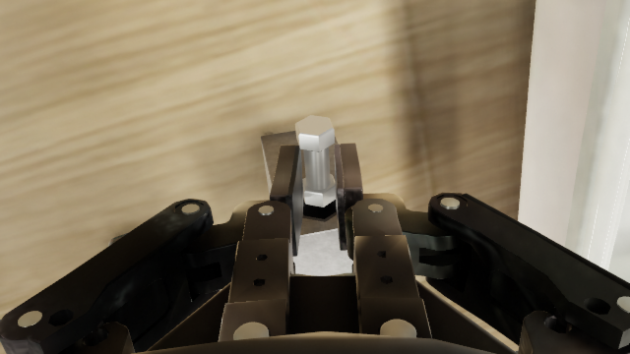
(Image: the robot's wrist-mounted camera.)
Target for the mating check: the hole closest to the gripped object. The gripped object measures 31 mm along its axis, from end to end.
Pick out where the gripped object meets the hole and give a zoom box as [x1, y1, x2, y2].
[230, 20, 450, 240]
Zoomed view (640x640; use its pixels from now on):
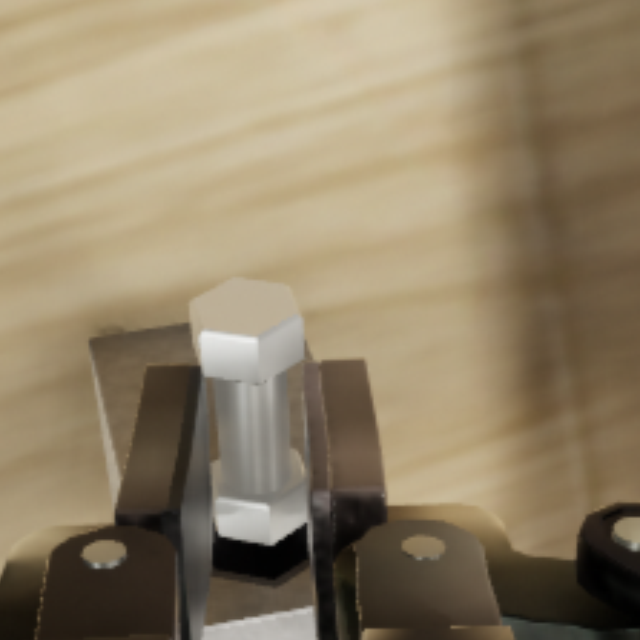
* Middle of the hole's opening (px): [261, 540]
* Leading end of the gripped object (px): [260, 513]
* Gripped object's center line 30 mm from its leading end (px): [245, 314]
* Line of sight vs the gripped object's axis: 49 degrees
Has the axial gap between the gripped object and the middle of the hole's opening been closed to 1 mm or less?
No
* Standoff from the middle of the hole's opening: 1.02 cm
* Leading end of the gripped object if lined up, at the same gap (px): [256, 480]
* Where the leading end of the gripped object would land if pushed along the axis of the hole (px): [265, 574]
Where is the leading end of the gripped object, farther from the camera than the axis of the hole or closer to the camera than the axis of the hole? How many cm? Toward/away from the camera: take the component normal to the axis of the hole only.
Closer, 0.67 cm
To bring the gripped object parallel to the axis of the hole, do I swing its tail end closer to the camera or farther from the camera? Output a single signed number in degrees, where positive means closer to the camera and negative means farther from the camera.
-1
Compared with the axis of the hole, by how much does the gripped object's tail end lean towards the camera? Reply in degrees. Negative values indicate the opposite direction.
1
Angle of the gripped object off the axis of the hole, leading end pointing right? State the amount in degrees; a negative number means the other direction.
0
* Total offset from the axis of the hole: 0.67 cm
